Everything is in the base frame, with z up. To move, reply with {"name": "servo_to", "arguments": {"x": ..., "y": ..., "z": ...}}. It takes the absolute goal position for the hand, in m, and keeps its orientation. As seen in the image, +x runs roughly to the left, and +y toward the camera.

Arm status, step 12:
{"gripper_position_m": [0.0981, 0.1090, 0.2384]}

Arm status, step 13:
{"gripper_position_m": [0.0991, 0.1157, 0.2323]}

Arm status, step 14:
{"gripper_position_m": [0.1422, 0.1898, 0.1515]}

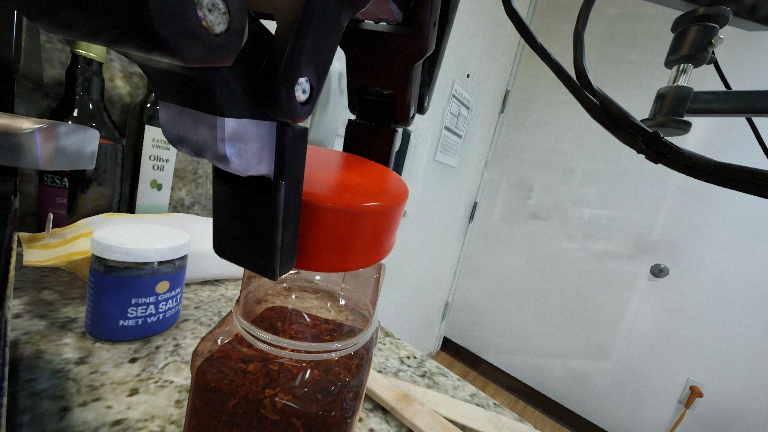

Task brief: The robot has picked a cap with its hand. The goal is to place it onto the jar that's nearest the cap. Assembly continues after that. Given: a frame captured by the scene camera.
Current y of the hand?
0.1898

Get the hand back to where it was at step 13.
{"name": "servo_to", "arguments": {"x": 0.0991, "y": 0.1157, "z": 0.2323}}

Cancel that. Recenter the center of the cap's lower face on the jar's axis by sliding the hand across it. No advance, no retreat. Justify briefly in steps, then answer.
Now at [0.1422, 0.1898, 0.1515]
Move by [-0.0022, -0.0025, 0.0000]
x: 0.1422 - 0.0022 = 0.1400
y: 0.1898 - 0.0025 = 0.1873
z: 0.1515 + 0.0000 = 0.1515
=> {"name": "servo_to", "arguments": {"x": 0.1400, "y": 0.1873, "z": 0.1515}}
